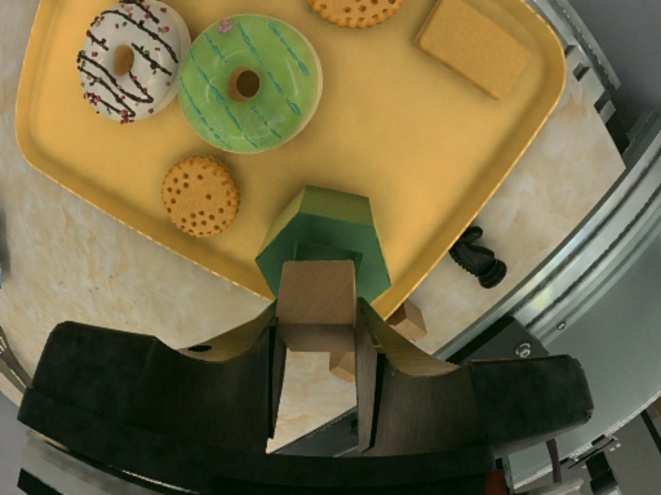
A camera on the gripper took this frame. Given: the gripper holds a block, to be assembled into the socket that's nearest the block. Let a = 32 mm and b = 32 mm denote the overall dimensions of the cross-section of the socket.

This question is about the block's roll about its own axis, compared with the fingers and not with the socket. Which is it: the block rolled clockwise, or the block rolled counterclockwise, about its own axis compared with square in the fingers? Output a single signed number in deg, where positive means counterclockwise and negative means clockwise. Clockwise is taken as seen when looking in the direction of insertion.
8

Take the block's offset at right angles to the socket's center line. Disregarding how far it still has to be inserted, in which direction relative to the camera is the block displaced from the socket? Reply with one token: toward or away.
toward

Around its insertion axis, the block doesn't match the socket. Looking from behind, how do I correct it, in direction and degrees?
Clockwise by 16°

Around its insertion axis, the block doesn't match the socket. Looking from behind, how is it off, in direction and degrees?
Counter-clockwise by 16°

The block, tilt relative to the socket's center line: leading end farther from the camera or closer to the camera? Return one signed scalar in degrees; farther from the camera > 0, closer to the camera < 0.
-21

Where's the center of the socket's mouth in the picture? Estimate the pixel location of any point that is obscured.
(323, 274)

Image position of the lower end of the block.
(322, 279)

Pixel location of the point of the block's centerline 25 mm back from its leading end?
(318, 330)

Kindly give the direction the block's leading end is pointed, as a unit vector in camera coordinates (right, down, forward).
[0.05, -0.77, 0.64]

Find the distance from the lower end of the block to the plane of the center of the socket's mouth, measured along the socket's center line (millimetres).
10.7 mm

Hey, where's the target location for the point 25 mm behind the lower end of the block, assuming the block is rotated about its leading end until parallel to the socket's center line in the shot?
(318, 316)

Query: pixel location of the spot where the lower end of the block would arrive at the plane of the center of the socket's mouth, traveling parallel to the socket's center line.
(323, 266)

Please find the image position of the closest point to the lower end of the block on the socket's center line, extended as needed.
(322, 287)

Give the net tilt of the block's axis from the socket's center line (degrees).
21°
